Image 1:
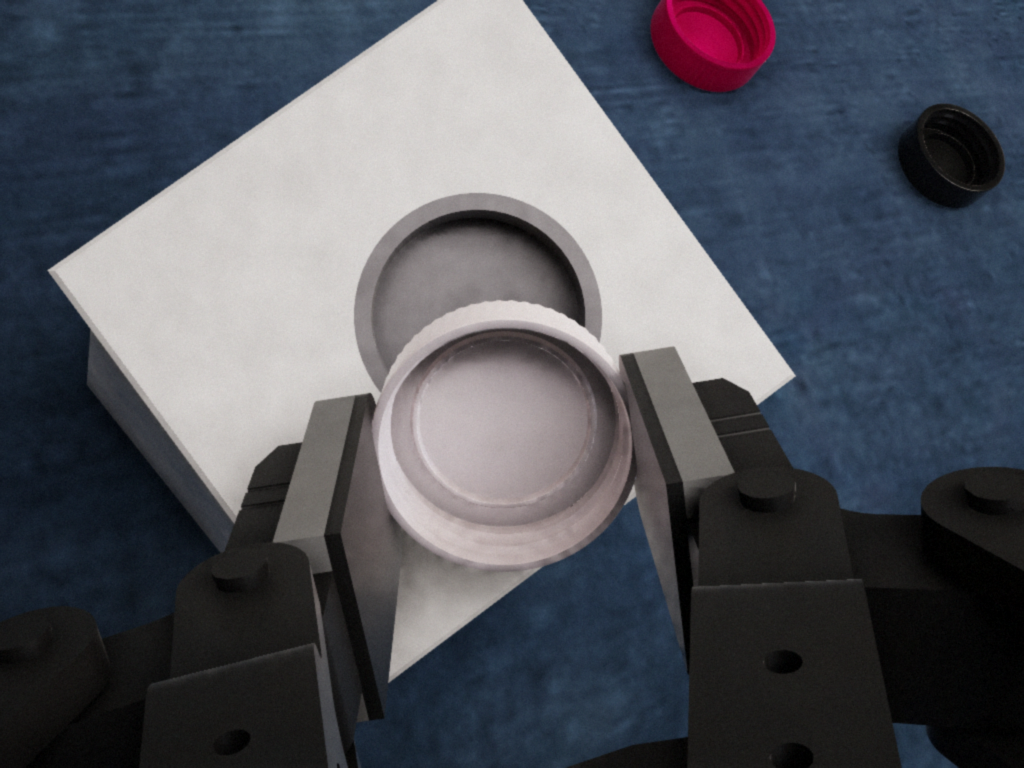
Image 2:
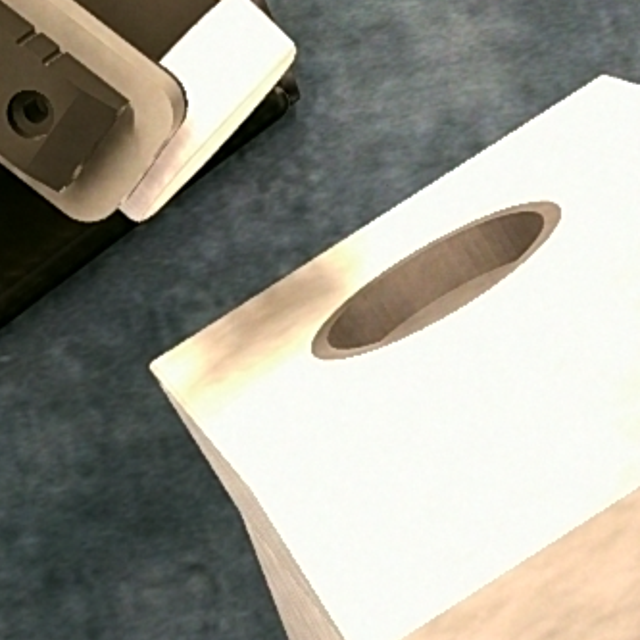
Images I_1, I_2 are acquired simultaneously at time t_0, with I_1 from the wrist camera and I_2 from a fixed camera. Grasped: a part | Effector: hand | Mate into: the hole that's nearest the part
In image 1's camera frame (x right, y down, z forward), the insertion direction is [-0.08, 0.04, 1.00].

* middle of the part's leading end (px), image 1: (503, 417)
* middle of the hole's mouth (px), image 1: (479, 316)
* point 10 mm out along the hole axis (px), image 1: (483, 309)
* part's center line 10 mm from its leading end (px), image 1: (505, 445)
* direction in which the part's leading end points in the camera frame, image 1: [-0.03, -0.31, 0.95]
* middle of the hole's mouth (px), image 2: (434, 279)
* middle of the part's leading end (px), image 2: (219, 138)
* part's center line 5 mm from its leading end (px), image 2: (192, 112)
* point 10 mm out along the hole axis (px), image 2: (396, 216)
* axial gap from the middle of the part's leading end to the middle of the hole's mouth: 30.2 mm
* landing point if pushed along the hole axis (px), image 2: (334, 324)
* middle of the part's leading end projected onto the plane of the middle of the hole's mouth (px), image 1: (488, 421)
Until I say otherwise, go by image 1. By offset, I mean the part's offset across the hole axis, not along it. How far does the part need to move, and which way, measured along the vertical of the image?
16.1 mm toward the top
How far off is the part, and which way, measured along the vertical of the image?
16.1 mm toward the bottom
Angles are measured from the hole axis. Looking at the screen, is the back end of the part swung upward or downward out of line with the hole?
downward
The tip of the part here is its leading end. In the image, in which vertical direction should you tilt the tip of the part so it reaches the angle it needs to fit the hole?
Down
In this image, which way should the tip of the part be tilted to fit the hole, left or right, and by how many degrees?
Left, 3 degrees
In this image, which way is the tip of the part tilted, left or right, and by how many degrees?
Right, 3 degrees
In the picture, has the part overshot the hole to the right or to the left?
It has overshot to the right.
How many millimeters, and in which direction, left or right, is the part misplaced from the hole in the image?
1.4 mm, right
